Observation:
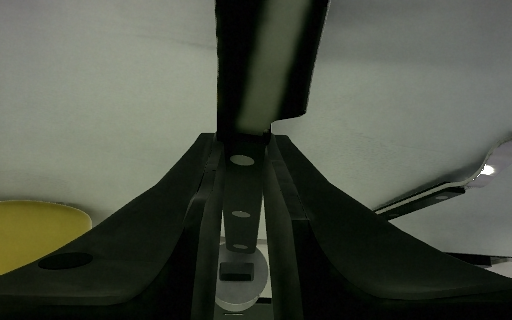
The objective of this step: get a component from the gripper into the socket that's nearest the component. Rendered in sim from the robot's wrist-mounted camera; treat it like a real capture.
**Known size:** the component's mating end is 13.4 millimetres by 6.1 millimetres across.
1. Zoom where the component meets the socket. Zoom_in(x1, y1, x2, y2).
zoom_in(190, 200, 290, 300)
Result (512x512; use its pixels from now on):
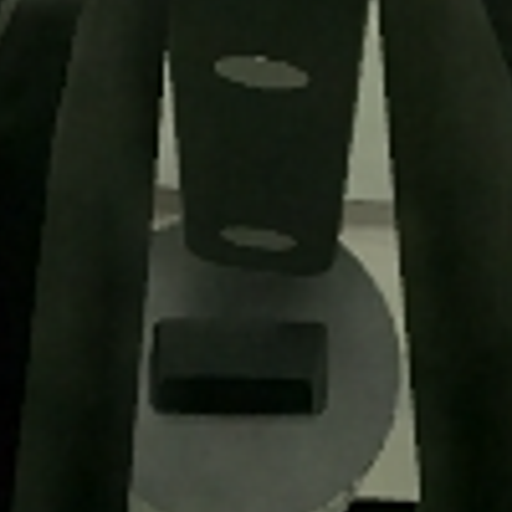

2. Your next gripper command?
Tilt the component's rear end 3° down in the image, pivoting on its leading end. Roll it 7° counterclockwise, as seen from its rear end. Shift the component 1.9 mm left and 10.6 mm down in the image. Then push it straight in.
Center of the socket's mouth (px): (239, 367)
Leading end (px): (262, 243)
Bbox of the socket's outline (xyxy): [148, 317, 329, 417]
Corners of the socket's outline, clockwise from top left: (151, 317), (329, 320), (328, 417), (148, 414)
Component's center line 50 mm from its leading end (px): (269, 71)
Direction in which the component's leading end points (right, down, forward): [-0.04, 0.40, 0.91]
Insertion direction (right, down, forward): [-0.05, 0.35, 0.94]
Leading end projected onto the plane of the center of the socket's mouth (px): (262, 246)
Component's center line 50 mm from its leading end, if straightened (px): (277, 111)
